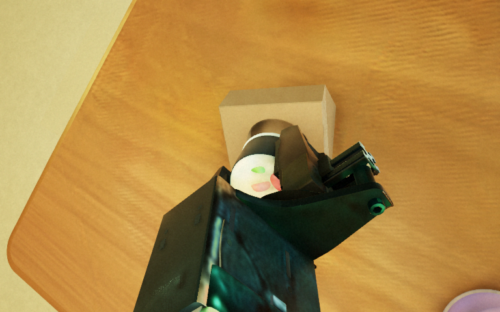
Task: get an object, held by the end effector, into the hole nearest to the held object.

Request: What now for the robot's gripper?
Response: Tilt the object's rear end 5° further from the camera, pivoting on its leading end. Then slide it straight in.
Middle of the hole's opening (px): (277, 147)
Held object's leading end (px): (273, 161)
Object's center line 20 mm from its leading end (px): (268, 179)
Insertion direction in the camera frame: [0.21, -0.49, 0.84]
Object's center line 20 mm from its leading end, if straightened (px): (266, 182)
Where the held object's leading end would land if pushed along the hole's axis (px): (277, 148)
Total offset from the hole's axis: 0.0003 m
